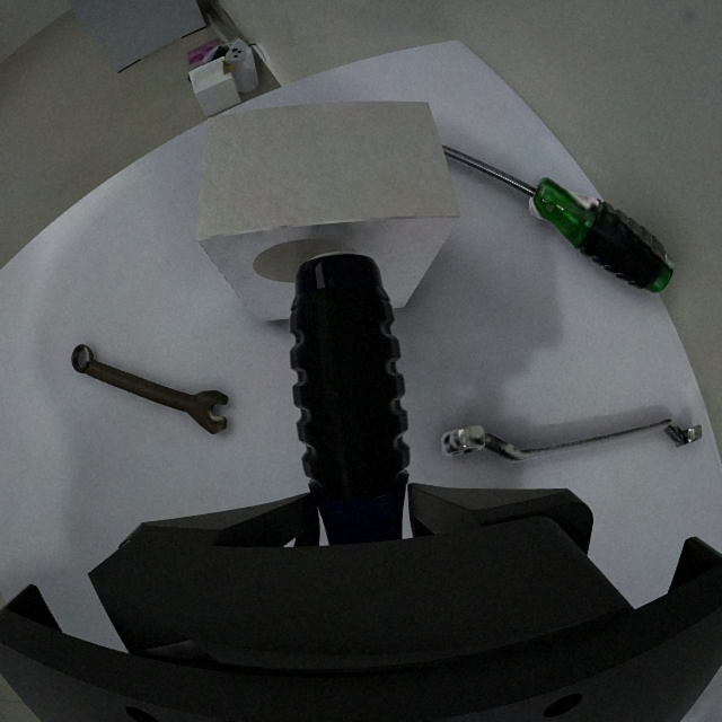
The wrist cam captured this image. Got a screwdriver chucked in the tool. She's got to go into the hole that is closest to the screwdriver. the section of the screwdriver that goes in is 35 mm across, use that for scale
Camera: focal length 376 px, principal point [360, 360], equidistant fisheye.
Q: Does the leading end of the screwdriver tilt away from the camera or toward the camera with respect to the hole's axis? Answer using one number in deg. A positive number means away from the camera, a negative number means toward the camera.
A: -7
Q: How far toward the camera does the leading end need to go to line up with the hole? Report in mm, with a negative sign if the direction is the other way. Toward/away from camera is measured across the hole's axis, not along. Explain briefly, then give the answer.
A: Leading end at [335, 257], hole at [305, 263]
Gap along the axis ≈ 6.2 mm
Pushed straight in, it lands at [334, 241]
Its miss has a component of 19.2 px toward the camera
Scale that way ≈ 1.21 px/mm
Offset = 19.2 / 1.21 = 15.9 mm
Answer: -15.9
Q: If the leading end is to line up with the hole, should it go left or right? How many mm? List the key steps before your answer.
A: Leading end at [335, 257], hole at [305, 263]
Gap along the axis ≈ 6.2 mm
Pushed straight in, it lands at [334, 241]
Its miss has a component of 30.3 px right
Scale that way ≈ 2.86 px/mm
Offset = 30.3 / 2.86 = 10.6 mm
Answer: 10.6 mm left
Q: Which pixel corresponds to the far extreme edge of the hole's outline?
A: [309, 282]
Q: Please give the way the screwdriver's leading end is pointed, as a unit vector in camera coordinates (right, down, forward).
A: [-0.10, -0.99, 0.02]
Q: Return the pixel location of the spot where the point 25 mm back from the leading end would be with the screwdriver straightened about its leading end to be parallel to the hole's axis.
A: [344, 332]
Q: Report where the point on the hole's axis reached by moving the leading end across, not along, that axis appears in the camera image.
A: [306, 278]
